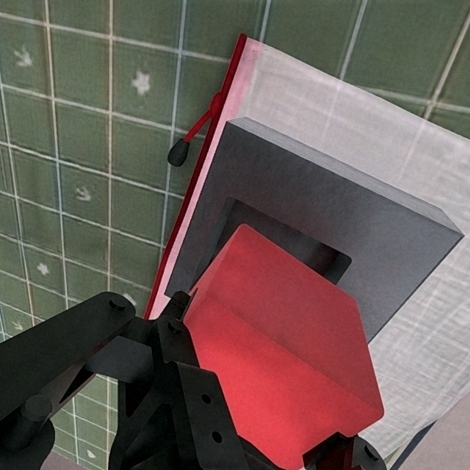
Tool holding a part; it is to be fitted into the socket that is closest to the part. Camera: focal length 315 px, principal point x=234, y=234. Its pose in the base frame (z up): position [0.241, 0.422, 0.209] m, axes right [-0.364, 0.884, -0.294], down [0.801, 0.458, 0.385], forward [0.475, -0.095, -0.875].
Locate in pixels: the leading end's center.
x=261, y=303
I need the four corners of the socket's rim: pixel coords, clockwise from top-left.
x=227, y=194, x=354, y=258, x=291, y=347, x=188, y=290
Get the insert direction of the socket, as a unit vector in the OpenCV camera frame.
[0.29, -0.39, 0.87]
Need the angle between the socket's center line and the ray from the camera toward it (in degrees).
33
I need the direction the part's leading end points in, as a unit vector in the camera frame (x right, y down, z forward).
[0.20, -0.40, 0.90]
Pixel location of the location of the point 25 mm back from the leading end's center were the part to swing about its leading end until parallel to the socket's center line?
x=250, y=332
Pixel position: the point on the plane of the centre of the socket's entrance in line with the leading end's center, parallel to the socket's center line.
x=269, y=284
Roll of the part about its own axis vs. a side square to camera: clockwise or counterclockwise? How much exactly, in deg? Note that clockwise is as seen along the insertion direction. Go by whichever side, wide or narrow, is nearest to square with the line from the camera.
25° clockwise
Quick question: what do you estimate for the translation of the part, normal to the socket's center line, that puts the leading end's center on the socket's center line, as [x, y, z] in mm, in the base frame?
[-2.5, -6.1, 0.0]
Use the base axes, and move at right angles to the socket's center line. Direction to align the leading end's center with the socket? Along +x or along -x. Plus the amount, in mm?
2 mm -x
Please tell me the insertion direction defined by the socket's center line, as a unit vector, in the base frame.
[0.00, 0.00, -1.00]
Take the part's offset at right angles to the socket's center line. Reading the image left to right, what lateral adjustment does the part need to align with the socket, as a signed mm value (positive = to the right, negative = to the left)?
-6 mm
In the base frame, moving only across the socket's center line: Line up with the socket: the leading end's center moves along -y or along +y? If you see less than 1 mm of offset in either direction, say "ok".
-y
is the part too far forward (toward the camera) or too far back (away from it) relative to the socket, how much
too far back, 3 mm
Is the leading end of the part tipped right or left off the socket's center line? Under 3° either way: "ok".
left
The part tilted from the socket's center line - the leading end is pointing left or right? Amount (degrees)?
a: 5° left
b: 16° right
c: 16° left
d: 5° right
a
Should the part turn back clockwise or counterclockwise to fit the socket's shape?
counterclockwise
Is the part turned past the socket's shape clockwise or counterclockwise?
clockwise
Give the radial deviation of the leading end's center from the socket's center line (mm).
7
